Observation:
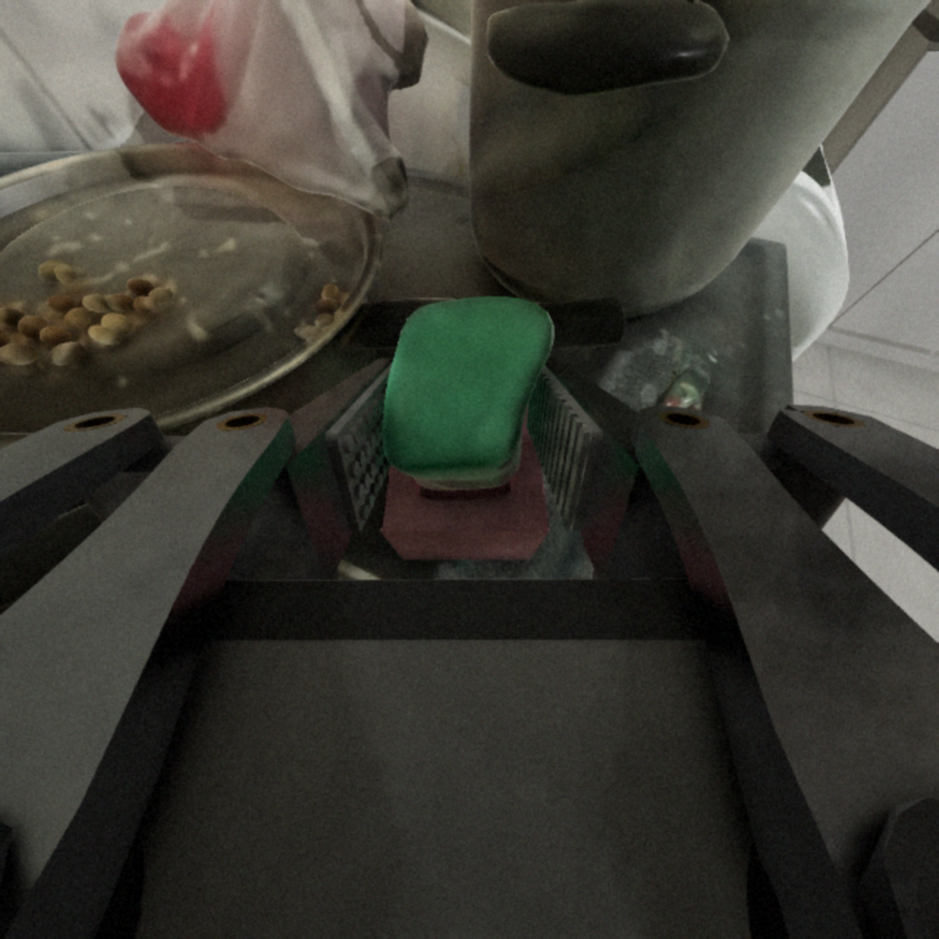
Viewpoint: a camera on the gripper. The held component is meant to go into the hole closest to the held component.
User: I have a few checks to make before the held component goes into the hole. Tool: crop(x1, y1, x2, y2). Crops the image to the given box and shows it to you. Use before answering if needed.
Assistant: crop(330, 260, 660, 590)
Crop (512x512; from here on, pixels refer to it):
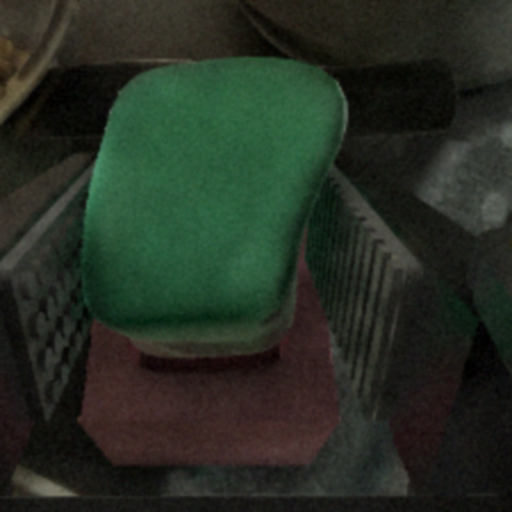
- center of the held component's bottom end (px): [211, 258]
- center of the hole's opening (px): [210, 286]
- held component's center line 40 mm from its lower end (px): [209, 199]
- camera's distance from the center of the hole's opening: 13.4 cm
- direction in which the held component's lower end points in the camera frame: [0.00, 0.09, 1.00]
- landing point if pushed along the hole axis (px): [212, 299]
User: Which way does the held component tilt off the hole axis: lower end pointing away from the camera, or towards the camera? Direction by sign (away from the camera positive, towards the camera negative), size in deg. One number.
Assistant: 24
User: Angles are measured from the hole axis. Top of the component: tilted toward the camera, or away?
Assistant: Toward
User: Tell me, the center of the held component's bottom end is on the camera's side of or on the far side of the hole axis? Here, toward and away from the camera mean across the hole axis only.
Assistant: camera's side
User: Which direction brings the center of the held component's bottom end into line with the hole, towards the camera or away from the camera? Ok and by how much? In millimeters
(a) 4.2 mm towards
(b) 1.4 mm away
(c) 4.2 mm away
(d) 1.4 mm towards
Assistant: c
